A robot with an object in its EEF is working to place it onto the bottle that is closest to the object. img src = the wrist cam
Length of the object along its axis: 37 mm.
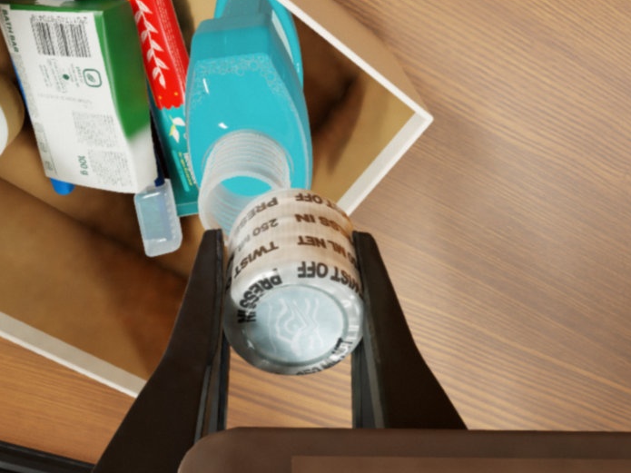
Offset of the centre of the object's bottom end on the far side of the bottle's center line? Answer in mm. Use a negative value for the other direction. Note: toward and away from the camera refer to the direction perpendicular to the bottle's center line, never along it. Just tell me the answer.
5.6
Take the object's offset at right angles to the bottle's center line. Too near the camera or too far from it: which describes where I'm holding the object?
Too far from it.
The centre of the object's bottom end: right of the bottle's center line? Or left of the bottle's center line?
right
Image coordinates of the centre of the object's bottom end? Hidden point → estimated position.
x=292, y=237
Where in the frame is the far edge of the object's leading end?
x=289, y=285
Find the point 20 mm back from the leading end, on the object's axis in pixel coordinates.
x=293, y=281
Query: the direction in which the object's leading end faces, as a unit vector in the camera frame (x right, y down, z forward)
[-0.05, -0.52, 0.85]
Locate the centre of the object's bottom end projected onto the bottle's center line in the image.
x=243, y=217
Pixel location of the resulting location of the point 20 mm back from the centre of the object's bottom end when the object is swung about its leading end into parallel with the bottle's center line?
x=293, y=281
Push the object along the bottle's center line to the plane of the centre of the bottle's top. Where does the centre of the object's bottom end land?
x=291, y=232
